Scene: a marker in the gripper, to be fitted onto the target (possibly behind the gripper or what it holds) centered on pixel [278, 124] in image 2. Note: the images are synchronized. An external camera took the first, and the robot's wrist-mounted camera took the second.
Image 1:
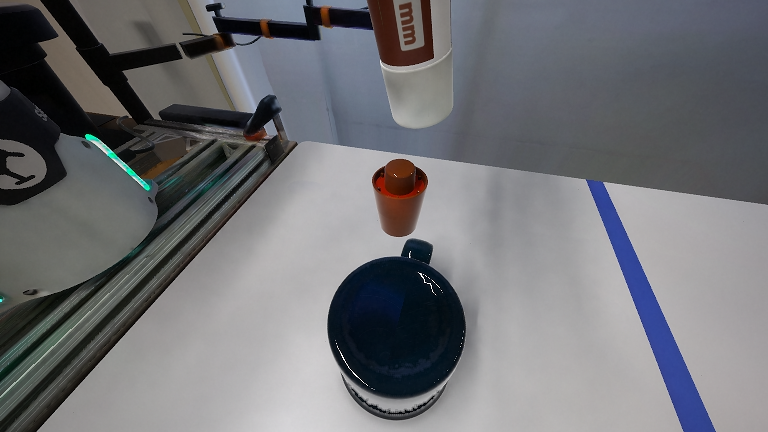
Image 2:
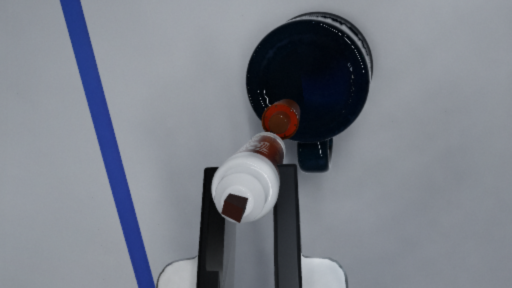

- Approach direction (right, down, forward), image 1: [0.02, 0.67, 0.74]
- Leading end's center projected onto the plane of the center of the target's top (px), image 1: (417, 154)
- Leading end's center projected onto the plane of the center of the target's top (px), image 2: (272, 141)

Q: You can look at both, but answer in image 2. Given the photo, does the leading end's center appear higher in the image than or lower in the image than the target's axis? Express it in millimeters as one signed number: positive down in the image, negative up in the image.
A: +9

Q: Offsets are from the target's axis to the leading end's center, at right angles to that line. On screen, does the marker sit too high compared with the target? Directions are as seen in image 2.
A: No
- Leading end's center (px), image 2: (266, 151)
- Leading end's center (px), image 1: (422, 109)
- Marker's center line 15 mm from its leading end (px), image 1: (415, 55)
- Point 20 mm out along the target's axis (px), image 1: (402, 104)
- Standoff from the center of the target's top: 15 mm

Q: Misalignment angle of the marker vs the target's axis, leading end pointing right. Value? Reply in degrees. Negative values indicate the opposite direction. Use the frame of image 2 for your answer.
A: -8

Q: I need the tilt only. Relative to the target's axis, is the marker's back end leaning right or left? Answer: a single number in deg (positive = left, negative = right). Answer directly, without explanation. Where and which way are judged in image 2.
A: -8
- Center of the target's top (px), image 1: (400, 166)

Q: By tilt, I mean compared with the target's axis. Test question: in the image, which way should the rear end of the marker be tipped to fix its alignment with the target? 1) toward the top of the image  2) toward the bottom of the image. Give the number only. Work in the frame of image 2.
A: 2
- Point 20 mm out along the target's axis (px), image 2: (270, 135)

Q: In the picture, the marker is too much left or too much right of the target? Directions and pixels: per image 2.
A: Too much left

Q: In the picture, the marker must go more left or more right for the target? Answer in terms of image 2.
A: More right
